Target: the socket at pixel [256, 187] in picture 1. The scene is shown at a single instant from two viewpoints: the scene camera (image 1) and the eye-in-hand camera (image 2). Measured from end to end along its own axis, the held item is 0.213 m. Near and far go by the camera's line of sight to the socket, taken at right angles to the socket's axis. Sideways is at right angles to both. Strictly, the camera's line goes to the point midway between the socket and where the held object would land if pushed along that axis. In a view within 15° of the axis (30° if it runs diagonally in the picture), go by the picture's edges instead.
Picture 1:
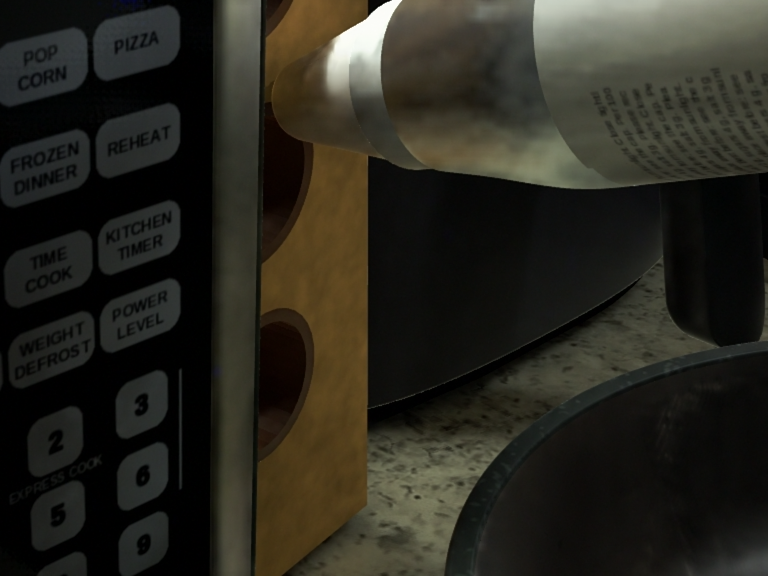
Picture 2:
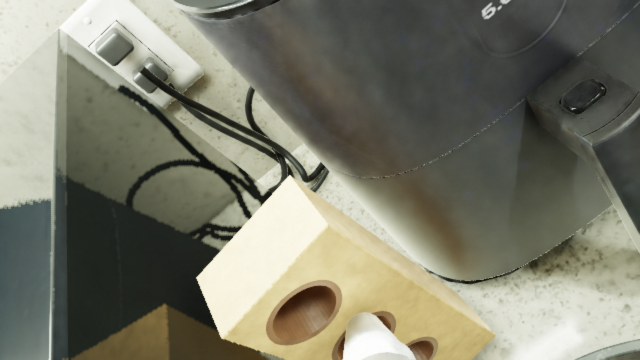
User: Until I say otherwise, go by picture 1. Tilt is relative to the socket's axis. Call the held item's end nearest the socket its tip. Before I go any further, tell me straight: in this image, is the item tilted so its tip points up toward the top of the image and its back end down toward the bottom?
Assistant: No
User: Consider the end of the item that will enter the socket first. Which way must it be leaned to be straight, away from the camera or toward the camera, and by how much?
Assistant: Toward the camera, 16°
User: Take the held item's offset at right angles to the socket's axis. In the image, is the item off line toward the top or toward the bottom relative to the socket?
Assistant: Toward the top
